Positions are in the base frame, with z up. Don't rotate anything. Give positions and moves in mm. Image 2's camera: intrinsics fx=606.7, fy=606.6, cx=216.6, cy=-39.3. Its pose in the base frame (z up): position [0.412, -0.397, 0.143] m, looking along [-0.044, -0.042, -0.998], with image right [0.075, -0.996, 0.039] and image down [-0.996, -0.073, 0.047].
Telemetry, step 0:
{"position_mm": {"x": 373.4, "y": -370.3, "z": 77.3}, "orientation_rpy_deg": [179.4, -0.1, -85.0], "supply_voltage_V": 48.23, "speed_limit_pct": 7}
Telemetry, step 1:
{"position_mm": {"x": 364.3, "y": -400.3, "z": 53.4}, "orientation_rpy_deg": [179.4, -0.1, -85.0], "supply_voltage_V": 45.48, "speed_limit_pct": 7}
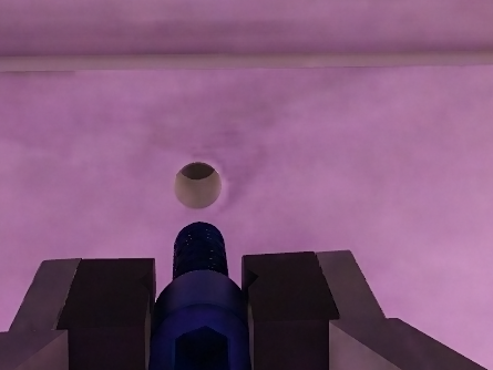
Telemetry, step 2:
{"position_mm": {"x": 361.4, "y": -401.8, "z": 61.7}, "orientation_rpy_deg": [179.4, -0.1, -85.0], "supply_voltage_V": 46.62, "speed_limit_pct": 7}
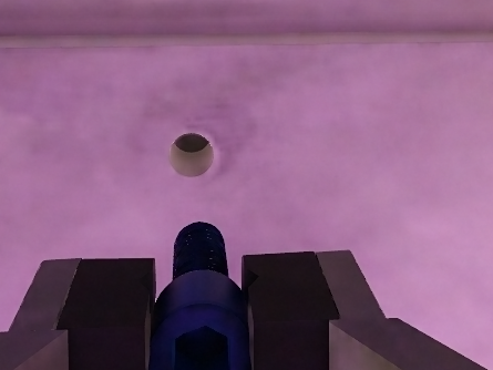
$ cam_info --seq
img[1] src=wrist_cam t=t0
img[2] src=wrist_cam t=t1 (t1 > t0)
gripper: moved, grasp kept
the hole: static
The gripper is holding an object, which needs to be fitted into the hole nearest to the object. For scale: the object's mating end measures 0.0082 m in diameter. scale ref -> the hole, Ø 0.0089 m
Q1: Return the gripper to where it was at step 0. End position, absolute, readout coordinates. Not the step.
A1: {"x": 373.4, "y": -370.3, "z": 77.3}
